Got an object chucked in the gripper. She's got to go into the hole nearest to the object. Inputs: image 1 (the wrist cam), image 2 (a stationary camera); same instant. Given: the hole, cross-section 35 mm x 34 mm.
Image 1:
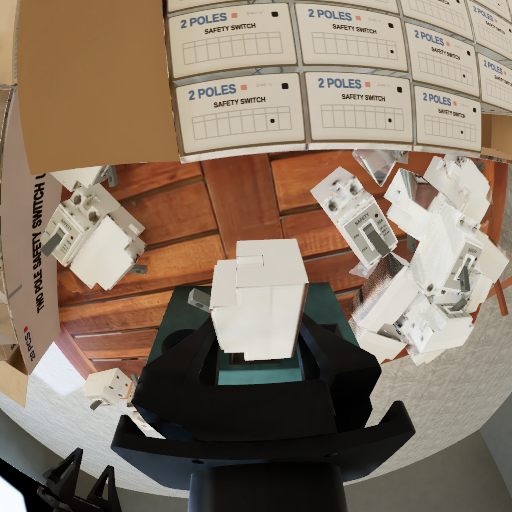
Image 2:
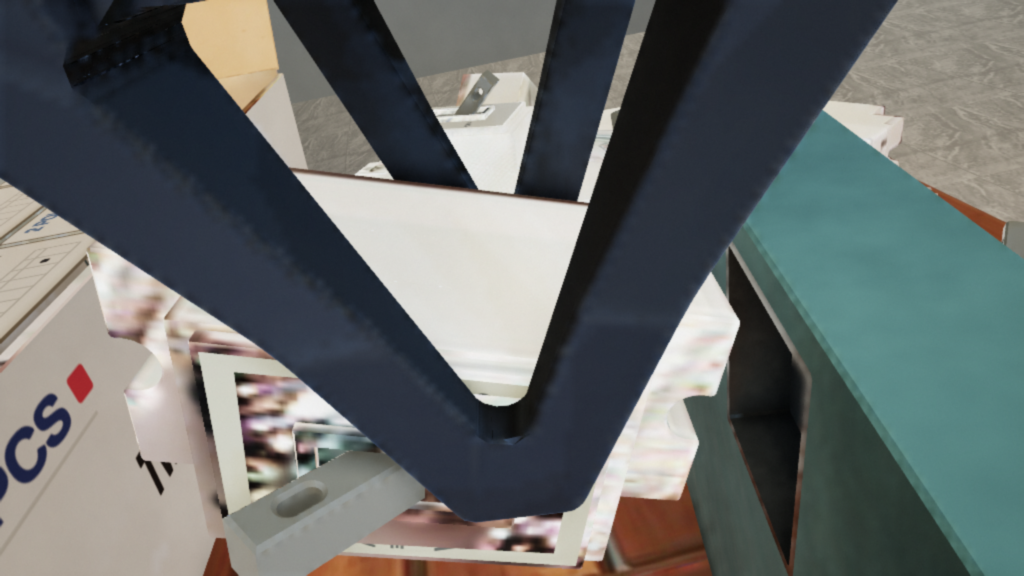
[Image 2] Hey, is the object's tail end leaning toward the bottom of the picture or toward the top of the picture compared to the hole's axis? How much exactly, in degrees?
up, 11°
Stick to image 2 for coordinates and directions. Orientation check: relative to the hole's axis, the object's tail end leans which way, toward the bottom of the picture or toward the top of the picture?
up
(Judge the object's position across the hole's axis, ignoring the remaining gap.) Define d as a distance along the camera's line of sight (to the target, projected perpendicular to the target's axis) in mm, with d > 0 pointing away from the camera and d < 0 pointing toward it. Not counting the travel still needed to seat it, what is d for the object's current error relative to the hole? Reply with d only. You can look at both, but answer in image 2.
5.5
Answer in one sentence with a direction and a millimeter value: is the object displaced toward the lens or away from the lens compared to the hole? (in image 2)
It is displaced 5.5 mm away from the lens.
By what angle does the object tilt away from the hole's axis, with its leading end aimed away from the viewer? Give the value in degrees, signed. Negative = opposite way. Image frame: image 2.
11
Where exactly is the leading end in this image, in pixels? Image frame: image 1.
(267, 339)
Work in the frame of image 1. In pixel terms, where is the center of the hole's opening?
(254, 344)
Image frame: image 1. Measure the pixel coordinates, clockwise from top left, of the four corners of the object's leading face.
(244, 320), (287, 318), (292, 358), (245, 361)
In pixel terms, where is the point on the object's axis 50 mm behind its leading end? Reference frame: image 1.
(268, 296)
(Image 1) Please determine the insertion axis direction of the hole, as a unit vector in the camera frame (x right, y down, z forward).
[0.01, 0.89, 0.45]
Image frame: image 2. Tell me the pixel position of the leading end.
(683, 353)
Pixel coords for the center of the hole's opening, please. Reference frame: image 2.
(758, 400)
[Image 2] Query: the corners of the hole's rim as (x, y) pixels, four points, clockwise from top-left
(728, 244), (805, 378), (791, 574), (728, 413)
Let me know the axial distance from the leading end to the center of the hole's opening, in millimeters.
8.9 mm
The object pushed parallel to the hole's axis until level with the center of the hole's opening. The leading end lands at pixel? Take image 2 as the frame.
(740, 347)
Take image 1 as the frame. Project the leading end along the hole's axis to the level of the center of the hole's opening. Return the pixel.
(267, 347)
